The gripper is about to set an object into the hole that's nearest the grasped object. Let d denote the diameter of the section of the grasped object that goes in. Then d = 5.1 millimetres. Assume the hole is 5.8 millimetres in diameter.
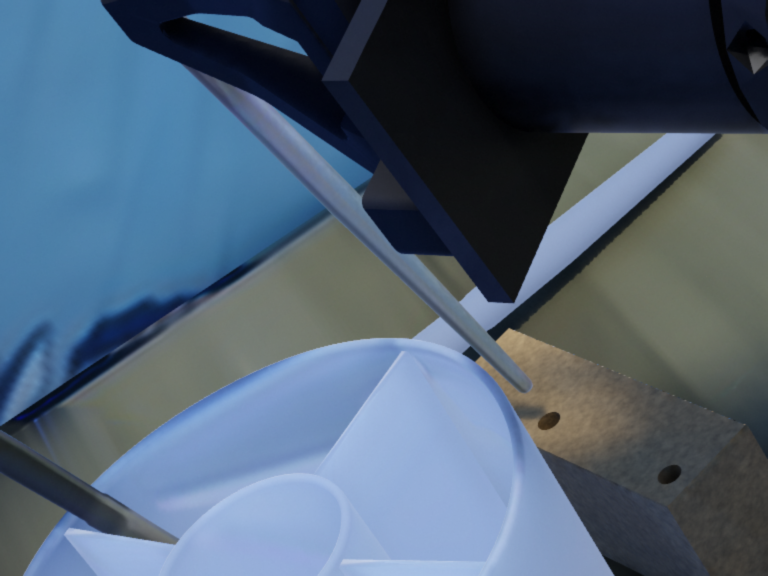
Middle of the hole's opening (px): (549, 421)
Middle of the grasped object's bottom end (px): (528, 389)
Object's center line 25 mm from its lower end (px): (466, 326)
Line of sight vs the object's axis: 53.7°
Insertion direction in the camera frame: [0.47, 0.71, 0.53]
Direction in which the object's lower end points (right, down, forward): [0.59, 0.59, 0.54]
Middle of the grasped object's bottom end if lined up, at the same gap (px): (531, 393)
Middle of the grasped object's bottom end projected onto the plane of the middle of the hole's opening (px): (545, 416)

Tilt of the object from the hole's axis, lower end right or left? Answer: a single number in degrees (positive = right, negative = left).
9.6

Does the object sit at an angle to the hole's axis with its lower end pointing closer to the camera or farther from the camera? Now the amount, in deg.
1.7° farther

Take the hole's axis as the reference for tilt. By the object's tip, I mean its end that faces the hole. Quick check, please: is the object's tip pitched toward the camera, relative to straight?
No

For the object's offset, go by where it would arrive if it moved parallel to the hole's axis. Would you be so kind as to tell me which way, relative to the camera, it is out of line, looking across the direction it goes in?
Away from the camera
